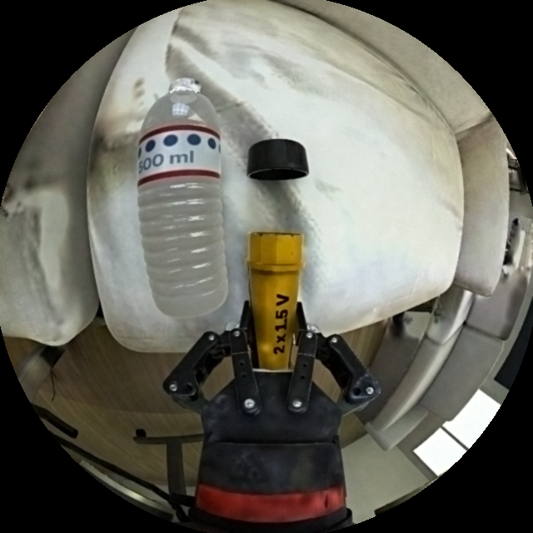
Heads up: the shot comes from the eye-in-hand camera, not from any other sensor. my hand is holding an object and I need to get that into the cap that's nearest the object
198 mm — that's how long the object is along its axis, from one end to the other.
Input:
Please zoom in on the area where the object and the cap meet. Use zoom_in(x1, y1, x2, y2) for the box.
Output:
zoom_in(150, 110, 440, 400)
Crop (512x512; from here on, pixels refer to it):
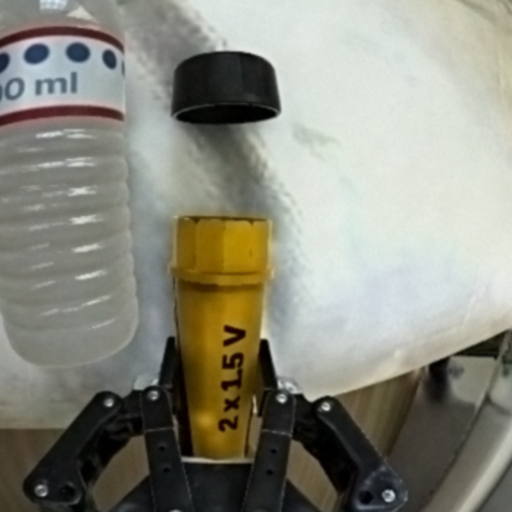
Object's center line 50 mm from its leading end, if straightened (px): [225, 317]

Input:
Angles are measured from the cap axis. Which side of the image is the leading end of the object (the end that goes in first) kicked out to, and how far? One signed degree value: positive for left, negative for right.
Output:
-4°

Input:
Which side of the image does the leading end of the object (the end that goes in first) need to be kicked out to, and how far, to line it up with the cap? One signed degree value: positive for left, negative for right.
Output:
4°
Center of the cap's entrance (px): [226, 115]
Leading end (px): [222, 218]

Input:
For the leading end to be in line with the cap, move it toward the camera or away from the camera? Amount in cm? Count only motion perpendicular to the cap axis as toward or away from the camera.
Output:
Unclear from this view: probably between 0.6 cm toward and 0.9 cm away. I'd look again from closer, or from another side.
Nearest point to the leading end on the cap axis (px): [230, 217]

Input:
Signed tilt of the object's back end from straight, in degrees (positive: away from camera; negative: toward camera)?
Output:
-4°

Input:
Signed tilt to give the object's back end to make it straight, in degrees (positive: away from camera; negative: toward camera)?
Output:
+4°
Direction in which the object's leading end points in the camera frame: [0.03, -0.98, -0.21]
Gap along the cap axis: 4.9 cm
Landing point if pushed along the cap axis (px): [218, 114]
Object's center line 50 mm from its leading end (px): [218, 320]

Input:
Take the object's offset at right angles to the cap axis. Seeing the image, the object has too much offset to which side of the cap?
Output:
The left

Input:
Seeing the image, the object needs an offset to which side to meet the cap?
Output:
The right
